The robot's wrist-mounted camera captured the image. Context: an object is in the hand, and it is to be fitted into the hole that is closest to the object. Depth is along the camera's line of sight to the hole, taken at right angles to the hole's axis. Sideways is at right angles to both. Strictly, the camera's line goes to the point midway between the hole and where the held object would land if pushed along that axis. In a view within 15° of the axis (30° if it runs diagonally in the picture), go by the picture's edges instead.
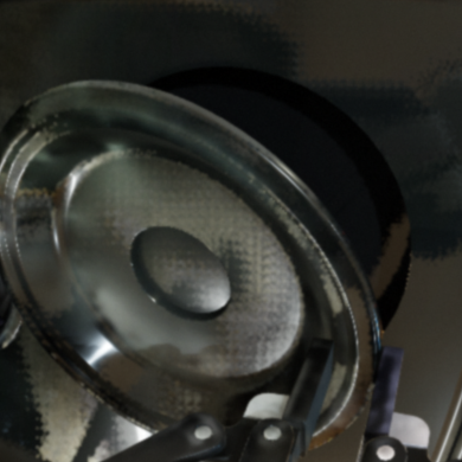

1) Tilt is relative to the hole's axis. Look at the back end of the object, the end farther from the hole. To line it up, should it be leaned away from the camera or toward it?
Toward it

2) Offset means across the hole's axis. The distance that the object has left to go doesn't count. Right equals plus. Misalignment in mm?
-9.0 mm

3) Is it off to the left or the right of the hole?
left

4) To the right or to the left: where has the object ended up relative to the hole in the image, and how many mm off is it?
To the left, 9.0 mm

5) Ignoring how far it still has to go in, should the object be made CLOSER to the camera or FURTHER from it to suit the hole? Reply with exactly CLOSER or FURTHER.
CLOSER

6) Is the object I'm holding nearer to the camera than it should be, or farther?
It's farther than it should be.

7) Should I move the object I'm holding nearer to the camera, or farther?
I should move it nearer.
